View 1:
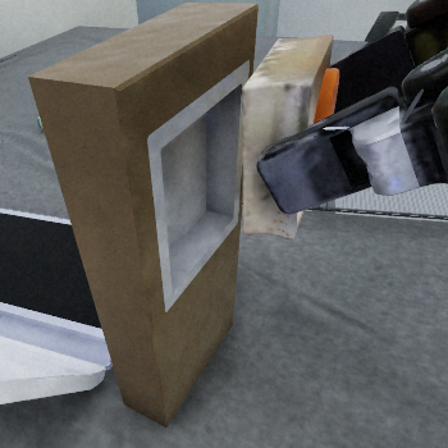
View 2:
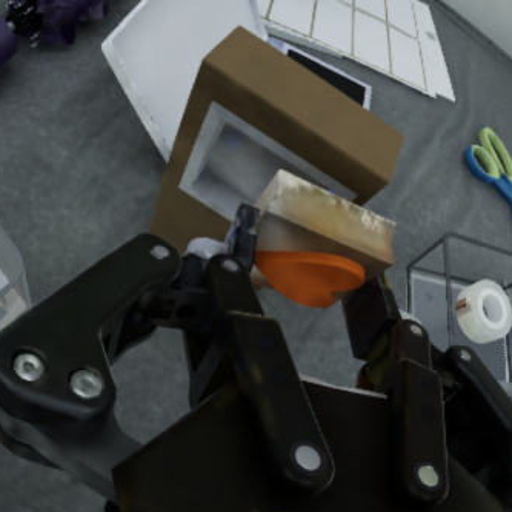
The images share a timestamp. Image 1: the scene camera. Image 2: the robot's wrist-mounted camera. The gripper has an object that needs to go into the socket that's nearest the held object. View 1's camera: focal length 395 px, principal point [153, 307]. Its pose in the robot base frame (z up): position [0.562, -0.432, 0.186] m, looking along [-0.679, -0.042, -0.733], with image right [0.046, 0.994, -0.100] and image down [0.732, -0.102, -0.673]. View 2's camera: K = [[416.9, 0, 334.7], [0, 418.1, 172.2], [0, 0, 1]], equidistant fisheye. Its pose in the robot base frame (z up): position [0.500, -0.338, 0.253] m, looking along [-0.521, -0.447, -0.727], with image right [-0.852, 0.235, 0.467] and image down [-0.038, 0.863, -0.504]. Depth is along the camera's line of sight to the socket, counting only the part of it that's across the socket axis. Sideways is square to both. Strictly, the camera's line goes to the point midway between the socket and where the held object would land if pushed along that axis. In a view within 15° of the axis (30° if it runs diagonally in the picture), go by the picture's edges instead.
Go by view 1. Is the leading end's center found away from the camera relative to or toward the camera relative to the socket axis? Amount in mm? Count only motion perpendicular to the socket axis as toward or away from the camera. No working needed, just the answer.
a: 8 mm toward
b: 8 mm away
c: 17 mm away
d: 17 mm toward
c

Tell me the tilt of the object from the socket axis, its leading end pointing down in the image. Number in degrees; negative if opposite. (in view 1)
8

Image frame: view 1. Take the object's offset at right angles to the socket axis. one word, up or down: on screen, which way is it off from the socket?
up

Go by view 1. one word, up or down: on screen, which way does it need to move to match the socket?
down

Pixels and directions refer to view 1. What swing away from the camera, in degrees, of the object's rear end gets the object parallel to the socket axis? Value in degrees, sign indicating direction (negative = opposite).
-6

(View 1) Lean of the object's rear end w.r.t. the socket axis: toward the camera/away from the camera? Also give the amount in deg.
6° away
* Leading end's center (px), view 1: [259, 138]
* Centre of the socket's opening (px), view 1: [205, 192]
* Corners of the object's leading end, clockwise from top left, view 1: [277, 38], [271, 171], [242, 235], [241, 87]
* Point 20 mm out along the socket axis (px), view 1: [259, 205]
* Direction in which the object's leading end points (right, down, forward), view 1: [-0.90, -0.18, 0.39]
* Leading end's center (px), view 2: [309, 229]
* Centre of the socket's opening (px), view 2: [255, 191]
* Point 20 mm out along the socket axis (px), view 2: [234, 227]
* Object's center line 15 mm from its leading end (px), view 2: [302, 261]
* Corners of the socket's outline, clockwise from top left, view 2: [220, 117], [339, 194], [283, 246], [190, 188]
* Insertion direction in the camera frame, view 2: [0.30, -0.68, 0.67]
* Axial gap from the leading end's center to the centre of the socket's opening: 8 mm
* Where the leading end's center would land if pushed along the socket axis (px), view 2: [316, 213]
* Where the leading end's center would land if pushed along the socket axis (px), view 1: [237, 135]

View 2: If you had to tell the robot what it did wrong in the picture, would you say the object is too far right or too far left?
I'd say it's too far right.
